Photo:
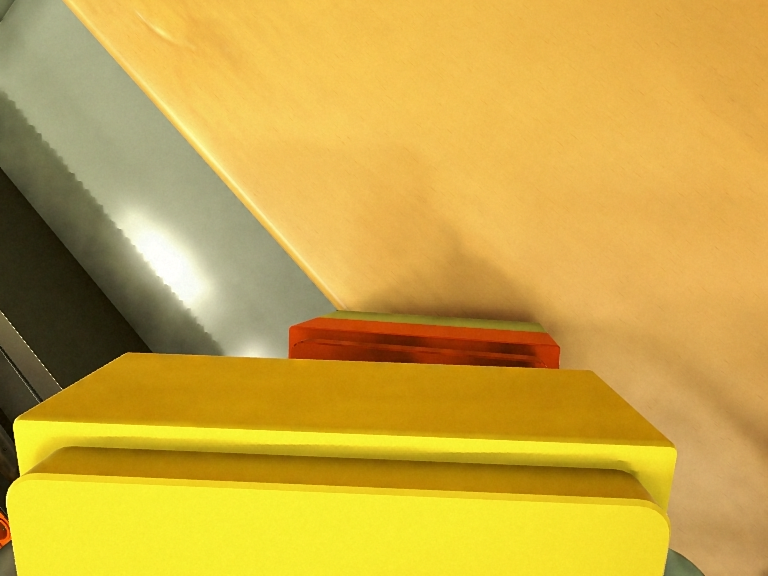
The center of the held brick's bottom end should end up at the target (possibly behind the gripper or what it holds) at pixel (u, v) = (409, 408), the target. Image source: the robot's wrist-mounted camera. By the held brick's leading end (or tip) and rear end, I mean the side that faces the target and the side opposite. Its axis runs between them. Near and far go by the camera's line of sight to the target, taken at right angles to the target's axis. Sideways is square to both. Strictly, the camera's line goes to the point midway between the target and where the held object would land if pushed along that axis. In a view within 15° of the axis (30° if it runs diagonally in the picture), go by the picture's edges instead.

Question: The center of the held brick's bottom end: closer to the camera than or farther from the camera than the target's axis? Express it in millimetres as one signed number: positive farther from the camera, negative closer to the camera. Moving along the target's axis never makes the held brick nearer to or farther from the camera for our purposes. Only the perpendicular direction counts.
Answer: -2.8
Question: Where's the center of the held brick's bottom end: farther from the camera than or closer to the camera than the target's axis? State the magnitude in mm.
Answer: 2.8 mm closer
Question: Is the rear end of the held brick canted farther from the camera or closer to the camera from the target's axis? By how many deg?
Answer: 2° farther
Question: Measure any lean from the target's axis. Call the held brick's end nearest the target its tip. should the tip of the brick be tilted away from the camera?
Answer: yes
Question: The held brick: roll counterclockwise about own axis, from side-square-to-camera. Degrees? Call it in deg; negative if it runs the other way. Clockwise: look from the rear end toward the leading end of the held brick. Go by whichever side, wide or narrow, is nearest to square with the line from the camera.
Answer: 7
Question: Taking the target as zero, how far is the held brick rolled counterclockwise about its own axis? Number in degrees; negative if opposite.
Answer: -1
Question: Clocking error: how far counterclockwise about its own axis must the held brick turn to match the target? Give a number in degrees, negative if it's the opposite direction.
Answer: 1
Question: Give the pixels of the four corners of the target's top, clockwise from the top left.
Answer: [289, 339], [551, 360], [543, 486], [286, 450]
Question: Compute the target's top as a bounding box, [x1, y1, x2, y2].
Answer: [286, 339, 551, 486]
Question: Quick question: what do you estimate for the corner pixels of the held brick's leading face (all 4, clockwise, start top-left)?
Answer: [125, 351], [593, 368], [567, 570], [143, 550]
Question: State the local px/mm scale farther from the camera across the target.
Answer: 4.3
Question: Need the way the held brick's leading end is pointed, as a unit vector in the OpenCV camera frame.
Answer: [0.03, -0.20, 0.98]
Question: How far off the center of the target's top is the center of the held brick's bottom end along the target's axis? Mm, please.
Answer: 38.0 mm
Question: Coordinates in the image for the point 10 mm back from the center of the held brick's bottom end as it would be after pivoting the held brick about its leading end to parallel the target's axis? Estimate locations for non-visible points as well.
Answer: [331, 501]
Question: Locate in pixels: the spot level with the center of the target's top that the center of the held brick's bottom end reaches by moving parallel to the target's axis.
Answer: [402, 390]
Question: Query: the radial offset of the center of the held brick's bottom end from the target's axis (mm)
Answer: 4.3
